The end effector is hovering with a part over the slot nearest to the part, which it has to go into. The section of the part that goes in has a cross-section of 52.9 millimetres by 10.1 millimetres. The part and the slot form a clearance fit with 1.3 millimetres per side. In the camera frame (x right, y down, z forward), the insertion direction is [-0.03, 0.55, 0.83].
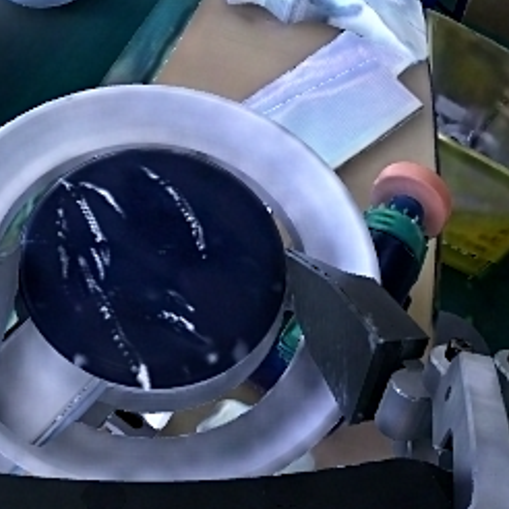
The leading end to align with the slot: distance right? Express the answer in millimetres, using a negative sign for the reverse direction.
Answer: -13.8
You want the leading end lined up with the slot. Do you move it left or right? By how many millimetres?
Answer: Left, 13.8 mm
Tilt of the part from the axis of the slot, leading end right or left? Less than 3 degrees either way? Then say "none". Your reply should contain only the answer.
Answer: none
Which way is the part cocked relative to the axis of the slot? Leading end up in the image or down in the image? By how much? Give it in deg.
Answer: Down, 1 degree
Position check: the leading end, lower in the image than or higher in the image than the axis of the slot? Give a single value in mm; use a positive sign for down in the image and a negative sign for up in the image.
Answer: +4.1
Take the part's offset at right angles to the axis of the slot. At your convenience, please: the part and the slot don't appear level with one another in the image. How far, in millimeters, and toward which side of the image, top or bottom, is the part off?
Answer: Toward the bottom, 4.1 mm
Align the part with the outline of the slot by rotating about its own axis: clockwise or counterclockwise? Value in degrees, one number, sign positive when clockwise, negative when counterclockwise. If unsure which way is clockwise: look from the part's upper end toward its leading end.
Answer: -2
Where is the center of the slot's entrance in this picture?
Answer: [112, 400]
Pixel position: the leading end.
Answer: [132, 400]
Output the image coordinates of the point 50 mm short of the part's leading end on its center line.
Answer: [135, 382]
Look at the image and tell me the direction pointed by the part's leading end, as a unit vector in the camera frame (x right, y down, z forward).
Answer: [-0.04, 0.57, 0.82]
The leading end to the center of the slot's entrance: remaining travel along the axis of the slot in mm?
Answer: Unclear when looking along the axis: roughly 0 to 34 mm. A look from the side would settle it.
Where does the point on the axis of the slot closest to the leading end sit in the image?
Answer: [111, 394]
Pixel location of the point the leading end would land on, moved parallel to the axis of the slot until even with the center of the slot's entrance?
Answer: [132, 406]
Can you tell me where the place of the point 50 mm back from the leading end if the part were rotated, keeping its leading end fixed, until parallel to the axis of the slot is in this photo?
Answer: [133, 384]
